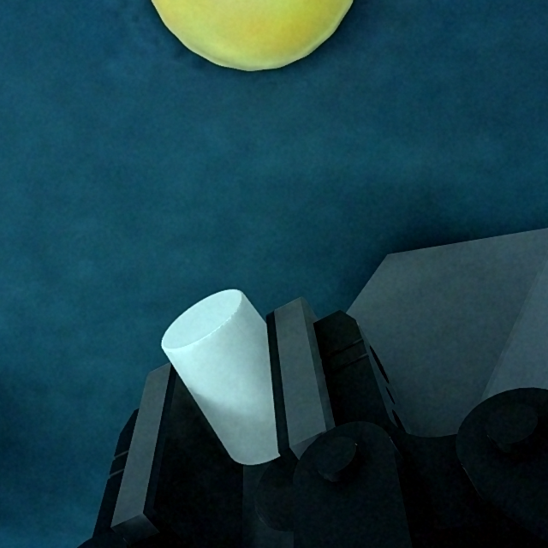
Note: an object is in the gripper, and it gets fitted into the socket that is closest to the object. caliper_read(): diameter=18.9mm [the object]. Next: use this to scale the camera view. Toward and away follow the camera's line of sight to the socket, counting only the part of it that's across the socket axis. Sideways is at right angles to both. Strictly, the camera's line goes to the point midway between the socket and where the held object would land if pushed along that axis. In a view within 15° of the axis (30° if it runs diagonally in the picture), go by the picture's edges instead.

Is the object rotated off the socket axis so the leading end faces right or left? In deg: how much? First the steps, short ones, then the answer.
Leading end at (275, 424)
20 mm back along its center line: (215, 338)
If it were straight, that would be at (216, 338)
The difference has a component of 0.5 px left
At about 6.08 px/mm, that's 0.5 / 6.08 = 0.1 mm
Its tail end leans asin(0.1 / 20) = 0° that way
=> 0 degrees
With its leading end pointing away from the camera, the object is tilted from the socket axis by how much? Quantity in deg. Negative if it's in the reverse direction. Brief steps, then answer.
If it were straight, the object would be seen about 58° from end-on
It's seen about 58° from end-on
Its tail end leans 58 - 58 = 0°
=> 0
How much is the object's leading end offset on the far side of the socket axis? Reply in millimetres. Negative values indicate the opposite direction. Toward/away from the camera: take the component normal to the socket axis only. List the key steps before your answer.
Leading end at (275, 424), socket at (310, 476)
Gap along the axis ≈ 9.1 mm
Pushed straight in, it lands at (299, 460)
Its miss has a component of 19.8 px away from the camera
Scale that way ≈ 3.46 px/mm
Offset = 19.8 / 3.46 = 5.7 mm
=> 5.7
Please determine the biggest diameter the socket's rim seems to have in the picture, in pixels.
131
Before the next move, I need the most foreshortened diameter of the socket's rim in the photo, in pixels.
82
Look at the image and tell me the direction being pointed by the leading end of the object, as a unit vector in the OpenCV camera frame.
[0.49, 0.79, 0.35]
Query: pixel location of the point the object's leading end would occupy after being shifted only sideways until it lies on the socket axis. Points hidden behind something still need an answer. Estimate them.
(285, 439)
